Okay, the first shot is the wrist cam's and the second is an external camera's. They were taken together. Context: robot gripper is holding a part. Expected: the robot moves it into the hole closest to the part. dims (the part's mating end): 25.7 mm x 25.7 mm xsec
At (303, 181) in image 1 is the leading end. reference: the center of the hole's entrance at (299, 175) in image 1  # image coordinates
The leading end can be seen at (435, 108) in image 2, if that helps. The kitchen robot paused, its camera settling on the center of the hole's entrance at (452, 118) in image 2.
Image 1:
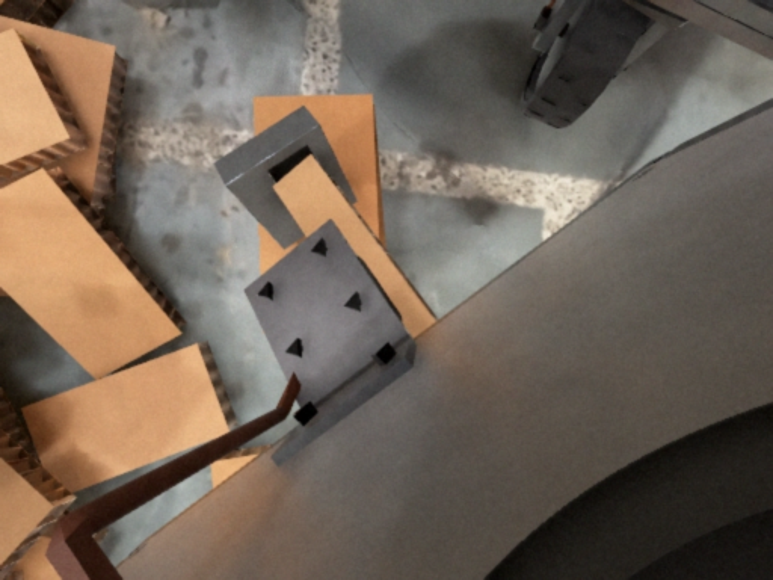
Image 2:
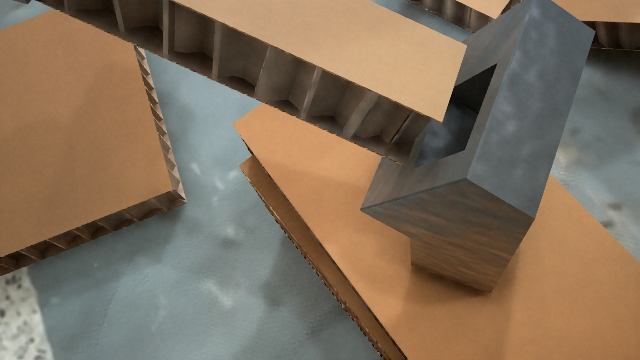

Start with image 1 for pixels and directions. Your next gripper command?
Swing the part's tail end 12 degrees to the near side, pivoting on its leading end. Turn it 10 degrees clockwise, as seen from its tail end. Then push it straight in.
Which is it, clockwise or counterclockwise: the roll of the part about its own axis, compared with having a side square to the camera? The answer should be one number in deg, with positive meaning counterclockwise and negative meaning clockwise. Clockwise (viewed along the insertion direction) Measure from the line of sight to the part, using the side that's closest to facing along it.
8
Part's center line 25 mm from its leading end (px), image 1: (327, 214)
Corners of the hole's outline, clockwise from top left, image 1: (266, 171), (309, 143), (328, 178), (290, 203)
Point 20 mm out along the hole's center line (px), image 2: (392, 81)
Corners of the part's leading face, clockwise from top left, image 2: (467, 45), (442, 122), (405, 166), (429, 96)
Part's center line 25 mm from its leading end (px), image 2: (351, 69)
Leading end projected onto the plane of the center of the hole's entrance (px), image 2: (452, 118)
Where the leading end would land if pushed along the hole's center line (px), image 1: (299, 175)
